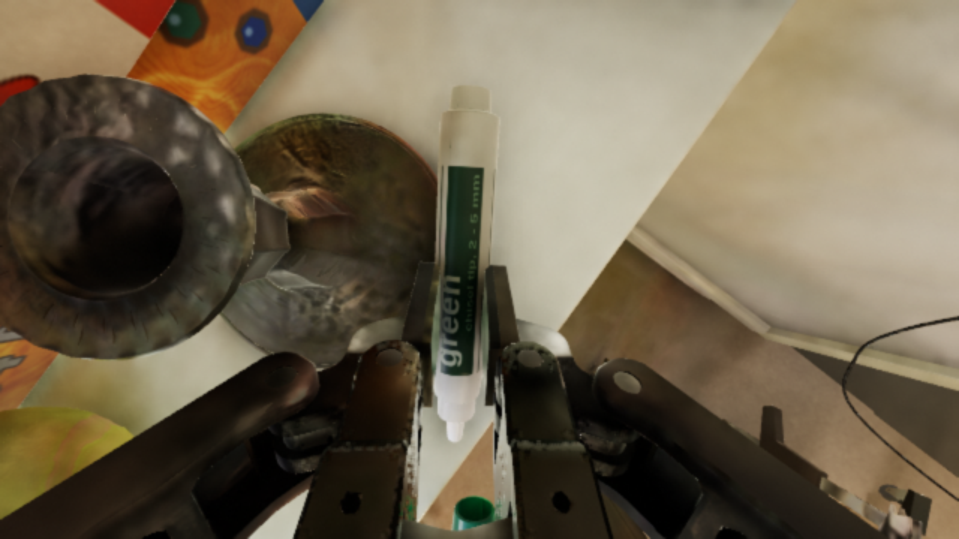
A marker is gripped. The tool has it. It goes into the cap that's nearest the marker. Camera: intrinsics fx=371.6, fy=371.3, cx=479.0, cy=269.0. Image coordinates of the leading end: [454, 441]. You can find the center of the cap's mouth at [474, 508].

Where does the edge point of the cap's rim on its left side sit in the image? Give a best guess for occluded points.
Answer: [456, 508]

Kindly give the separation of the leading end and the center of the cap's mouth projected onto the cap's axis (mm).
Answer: 28.0

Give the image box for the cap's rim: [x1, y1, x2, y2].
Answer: [457, 497, 492, 520]

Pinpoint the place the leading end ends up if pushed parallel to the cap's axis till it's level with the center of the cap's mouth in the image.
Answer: [451, 518]

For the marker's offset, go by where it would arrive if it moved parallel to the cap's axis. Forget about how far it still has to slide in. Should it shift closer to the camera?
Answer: No

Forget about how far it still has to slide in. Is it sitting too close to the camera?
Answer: Yes

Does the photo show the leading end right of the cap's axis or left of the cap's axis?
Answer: Left

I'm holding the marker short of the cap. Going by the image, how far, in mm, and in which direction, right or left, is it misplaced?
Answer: 8.2 mm, left

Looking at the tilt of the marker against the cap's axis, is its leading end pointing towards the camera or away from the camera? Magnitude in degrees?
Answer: 12.0° away

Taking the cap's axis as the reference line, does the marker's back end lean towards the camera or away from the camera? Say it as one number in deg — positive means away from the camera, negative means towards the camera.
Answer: -12.0

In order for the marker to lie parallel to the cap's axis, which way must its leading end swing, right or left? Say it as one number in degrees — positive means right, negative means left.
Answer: 1.0

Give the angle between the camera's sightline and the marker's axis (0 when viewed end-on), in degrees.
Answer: 50.9

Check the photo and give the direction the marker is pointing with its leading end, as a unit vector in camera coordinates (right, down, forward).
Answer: [-0.06, 0.97, 0.24]
